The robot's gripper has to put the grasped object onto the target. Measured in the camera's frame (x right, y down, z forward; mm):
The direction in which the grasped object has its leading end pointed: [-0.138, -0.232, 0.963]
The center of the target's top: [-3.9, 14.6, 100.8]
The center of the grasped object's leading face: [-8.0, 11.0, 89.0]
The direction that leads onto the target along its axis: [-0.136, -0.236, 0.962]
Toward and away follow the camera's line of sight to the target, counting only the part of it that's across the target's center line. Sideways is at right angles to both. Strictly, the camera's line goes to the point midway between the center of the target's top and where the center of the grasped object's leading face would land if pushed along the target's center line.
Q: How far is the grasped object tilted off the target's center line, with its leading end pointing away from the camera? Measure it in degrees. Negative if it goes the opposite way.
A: 0.3

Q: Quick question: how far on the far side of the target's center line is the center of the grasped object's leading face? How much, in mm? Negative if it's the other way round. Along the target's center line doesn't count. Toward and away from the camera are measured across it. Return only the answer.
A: -7

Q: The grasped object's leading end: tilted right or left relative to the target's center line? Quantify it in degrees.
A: left, 0.2°

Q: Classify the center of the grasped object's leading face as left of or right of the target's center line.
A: left
